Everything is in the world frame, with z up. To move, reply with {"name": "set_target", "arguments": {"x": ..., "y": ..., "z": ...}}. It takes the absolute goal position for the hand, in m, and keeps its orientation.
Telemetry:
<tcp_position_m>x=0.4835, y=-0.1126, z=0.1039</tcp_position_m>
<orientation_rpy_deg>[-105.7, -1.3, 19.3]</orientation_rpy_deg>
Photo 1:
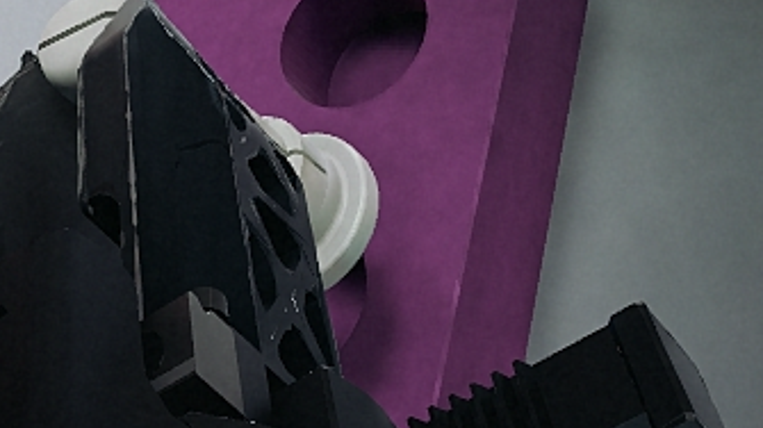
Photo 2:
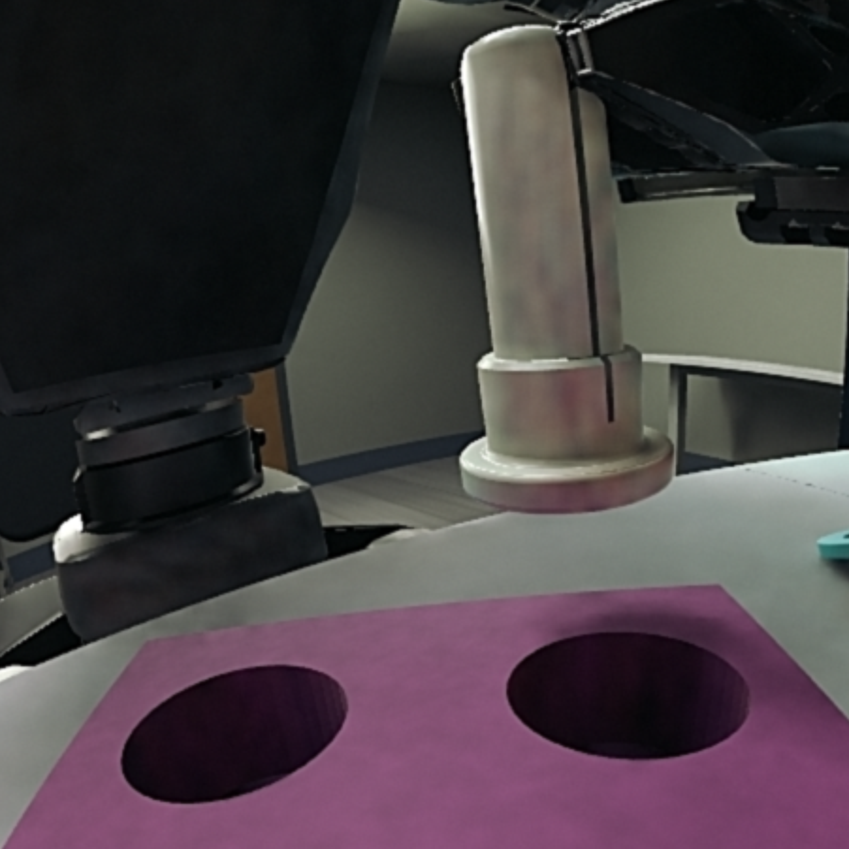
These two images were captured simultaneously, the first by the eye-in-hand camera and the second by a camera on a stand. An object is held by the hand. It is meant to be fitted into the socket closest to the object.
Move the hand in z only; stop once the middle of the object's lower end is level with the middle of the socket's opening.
{"name": "set_target", "arguments": {"x": 0.4835, "y": -0.1126, "z": 0.0816}}

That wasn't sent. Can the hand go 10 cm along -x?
{"name": "set_target", "arguments": {"x": 0.3835, "y": -0.1126, "z": 0.1039}}
